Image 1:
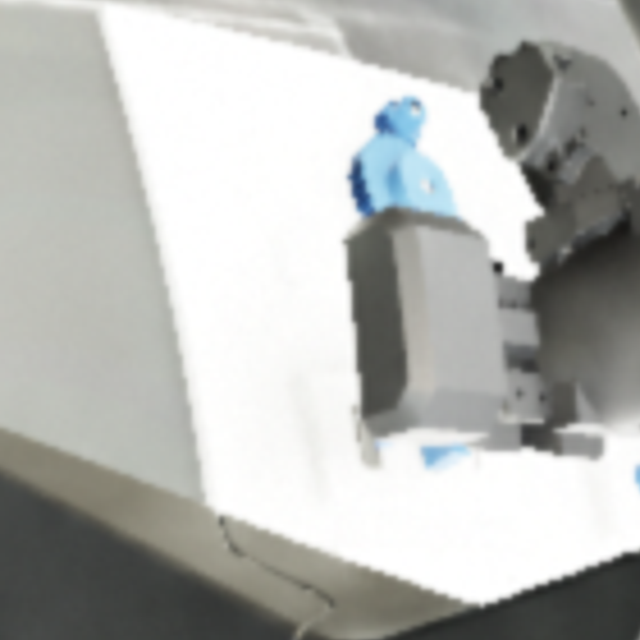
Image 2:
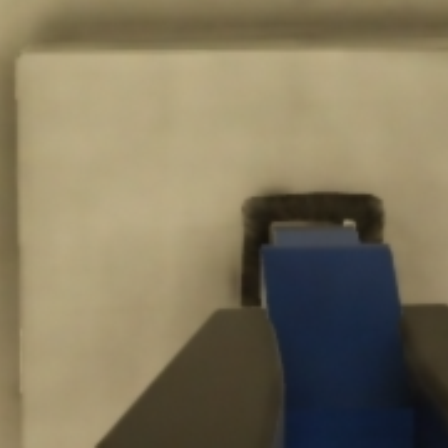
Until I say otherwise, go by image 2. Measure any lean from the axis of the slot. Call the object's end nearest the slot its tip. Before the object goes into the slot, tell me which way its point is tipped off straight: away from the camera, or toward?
Toward

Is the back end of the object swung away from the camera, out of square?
Yes

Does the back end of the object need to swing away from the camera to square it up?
No

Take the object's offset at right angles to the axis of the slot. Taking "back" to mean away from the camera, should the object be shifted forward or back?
back

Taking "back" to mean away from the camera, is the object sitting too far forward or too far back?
too far forward
